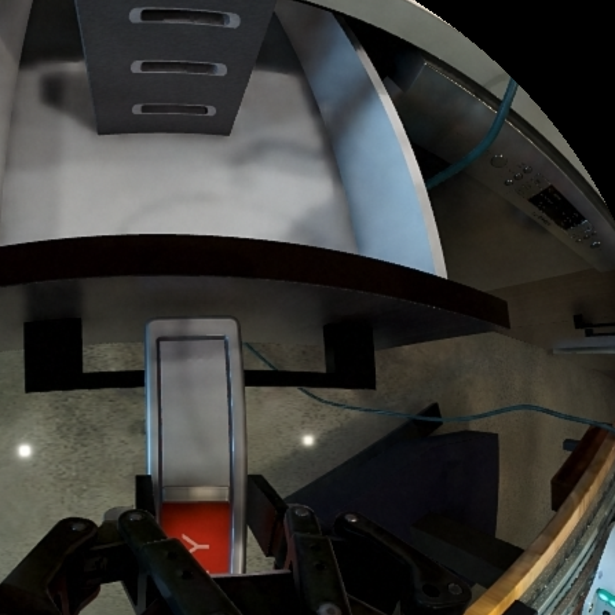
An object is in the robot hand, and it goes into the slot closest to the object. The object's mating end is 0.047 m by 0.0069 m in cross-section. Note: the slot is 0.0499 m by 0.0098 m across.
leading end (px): (191, 316)
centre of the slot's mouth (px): (179, 67)
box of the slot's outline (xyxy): [140, 61, 217, 74]
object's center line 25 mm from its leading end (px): (194, 364)
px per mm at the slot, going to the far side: 1.0
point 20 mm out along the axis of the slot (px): (183, 84)
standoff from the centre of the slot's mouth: 180.6 mm
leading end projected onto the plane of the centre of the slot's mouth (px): (163, 70)
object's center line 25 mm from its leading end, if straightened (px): (194, 366)
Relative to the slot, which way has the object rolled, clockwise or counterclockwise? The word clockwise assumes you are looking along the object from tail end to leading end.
counterclockwise
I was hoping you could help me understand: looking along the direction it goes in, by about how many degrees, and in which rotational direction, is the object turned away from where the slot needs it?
7° counterclockwise
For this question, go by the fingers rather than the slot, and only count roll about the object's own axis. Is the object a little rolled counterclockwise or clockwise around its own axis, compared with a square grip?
counterclockwise
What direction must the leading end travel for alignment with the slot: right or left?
right
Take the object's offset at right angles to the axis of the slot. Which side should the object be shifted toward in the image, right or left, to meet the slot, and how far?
Right, 10.5 mm
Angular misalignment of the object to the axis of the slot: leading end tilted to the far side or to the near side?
far side
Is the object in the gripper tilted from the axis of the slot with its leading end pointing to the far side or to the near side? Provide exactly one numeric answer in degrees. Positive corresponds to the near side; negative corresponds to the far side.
-10
